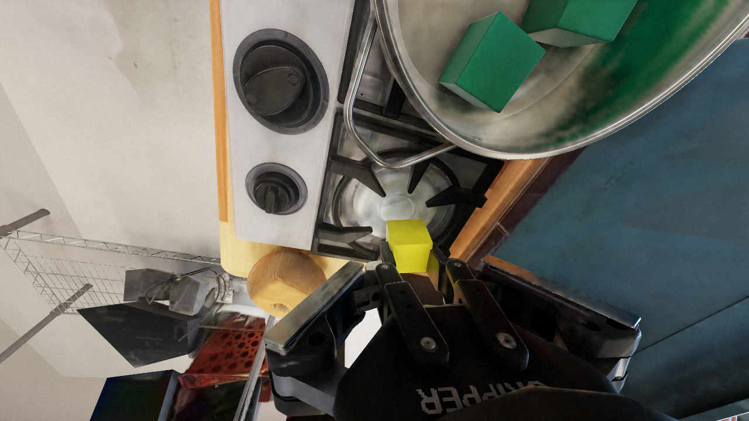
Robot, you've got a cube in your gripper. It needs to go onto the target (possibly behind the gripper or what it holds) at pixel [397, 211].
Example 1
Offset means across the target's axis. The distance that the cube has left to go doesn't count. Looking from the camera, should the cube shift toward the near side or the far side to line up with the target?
Near side
